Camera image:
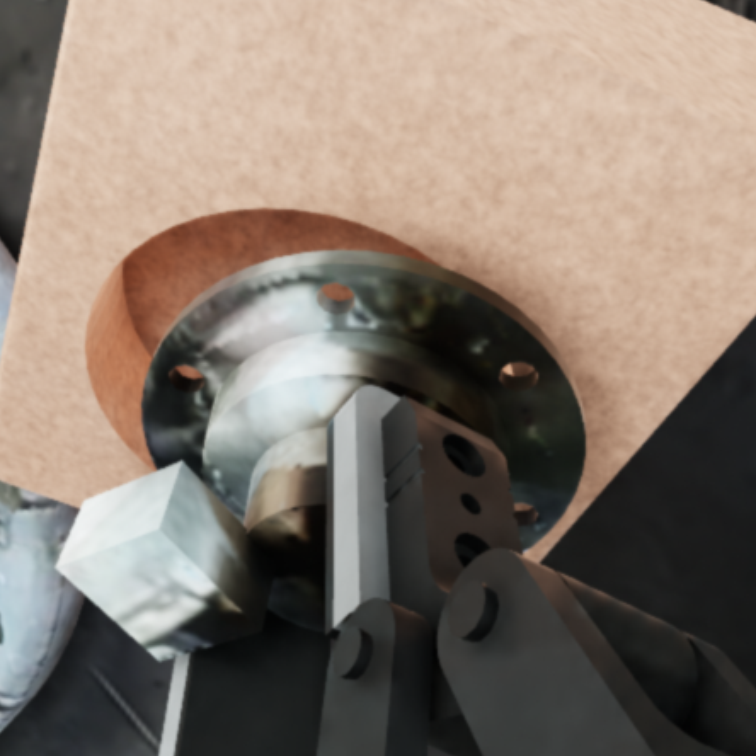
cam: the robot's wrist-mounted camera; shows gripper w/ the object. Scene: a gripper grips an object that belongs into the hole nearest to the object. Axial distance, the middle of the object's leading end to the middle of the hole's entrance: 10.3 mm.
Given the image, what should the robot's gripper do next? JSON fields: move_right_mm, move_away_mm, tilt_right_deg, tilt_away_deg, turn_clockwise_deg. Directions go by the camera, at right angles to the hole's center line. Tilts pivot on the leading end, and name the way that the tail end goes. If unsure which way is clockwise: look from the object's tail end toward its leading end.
{"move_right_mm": -12.0, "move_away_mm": 4.6, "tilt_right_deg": 0, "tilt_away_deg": 2, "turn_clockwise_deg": 0}
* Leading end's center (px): (360, 430)
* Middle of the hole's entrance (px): (294, 392)
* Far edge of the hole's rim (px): (270, 526)
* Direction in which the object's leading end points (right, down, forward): [0.15, -0.63, 0.76]
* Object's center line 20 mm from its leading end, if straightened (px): (343, 526)
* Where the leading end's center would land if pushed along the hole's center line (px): (367, 387)
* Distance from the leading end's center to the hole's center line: 13 mm
